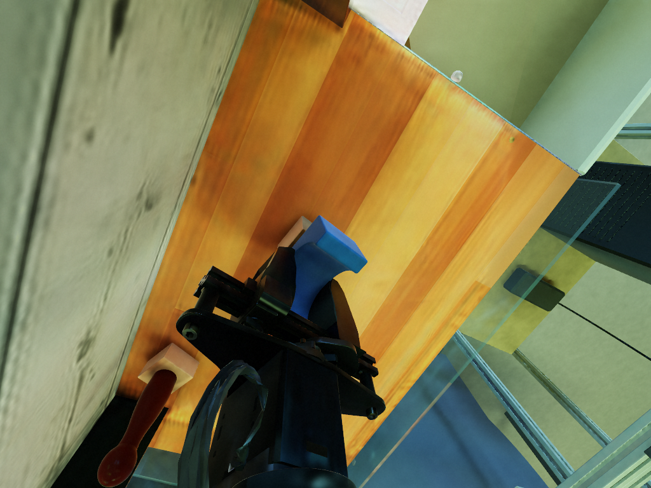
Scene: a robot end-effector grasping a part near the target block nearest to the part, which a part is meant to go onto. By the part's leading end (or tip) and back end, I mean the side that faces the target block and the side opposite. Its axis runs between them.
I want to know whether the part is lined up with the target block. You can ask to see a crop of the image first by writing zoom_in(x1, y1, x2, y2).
zoom_in(230, 160, 400, 330)
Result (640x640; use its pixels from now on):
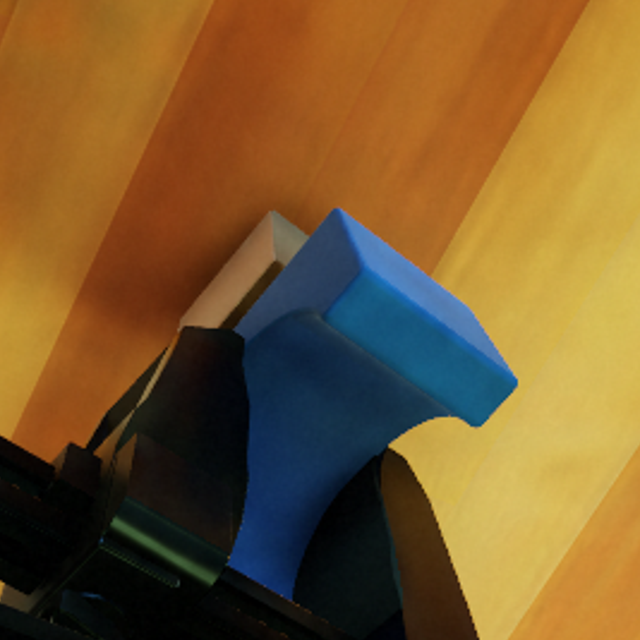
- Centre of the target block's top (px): x=287, y=372
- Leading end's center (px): x=289, y=393
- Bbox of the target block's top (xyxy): [163, 255, 409, 479]
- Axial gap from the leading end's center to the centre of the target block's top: 4.0 mm
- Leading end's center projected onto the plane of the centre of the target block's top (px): x=288, y=383

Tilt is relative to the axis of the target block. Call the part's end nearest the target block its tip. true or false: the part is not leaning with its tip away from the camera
true

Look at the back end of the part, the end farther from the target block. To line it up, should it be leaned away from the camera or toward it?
Toward it

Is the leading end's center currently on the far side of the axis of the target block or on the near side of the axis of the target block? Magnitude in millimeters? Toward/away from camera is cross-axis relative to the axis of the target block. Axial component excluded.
Far side, 2.1 mm

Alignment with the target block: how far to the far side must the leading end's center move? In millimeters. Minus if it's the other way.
-2.1
